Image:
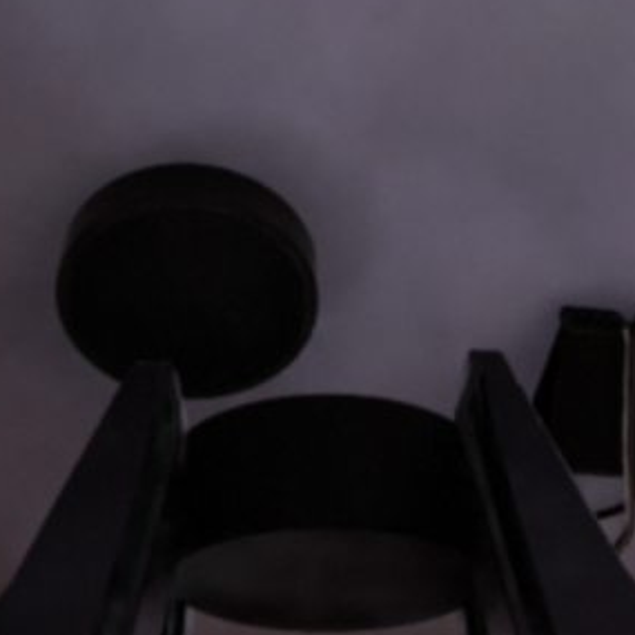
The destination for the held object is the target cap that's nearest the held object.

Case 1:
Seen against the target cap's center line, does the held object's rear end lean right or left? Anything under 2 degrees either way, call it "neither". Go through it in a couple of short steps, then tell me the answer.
Leading end at [325, 463]
10 mm back along its center line: [326, 557]
If it were straight, that would be at [329, 540]
The difference has a component of 1.1 px left
At about 10.34 px/mm, that's 1.1 / 10.34 = 0.1 mm
Its rear end leans asin(0.1 / 10) = 1° that way, so its leading end points right
Answer: neither
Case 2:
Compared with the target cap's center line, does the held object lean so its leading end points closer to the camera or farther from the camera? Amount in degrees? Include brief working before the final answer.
Leading end at [325, 463]
10 mm back along its center line: [326, 557]
If it were straight, that would be at [329, 540]
The difference has a component of 20.4 px farther from the camera
At about 6.55 px/mm, that's 20.4 / 6.55 = 3.1 mm
Its rear end leans asin(3.1 / 10) = 18° that way, so its leading end points closer to the camera
Answer: 18 degrees closer
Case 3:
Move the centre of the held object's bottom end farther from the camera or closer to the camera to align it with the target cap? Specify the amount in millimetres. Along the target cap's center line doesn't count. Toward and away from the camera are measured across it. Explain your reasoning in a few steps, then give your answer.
Leading end at [325, 463], target cap at [187, 307]
Gap along the axis ≈ 26.3 mm
Pushed straight on, it lands at [317, 299]
Its miss has a component of 9.7 px closer to the camera
Scale that way ≈ 6.51 px/mm
Offset = 9.7 / 6.51 = 1.5 mm
Answer: 1.5 mm farther
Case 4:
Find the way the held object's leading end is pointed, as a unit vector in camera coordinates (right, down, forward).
[0.01, -0.87, 0.49]
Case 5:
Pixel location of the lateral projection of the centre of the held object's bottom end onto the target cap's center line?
[174, 471]
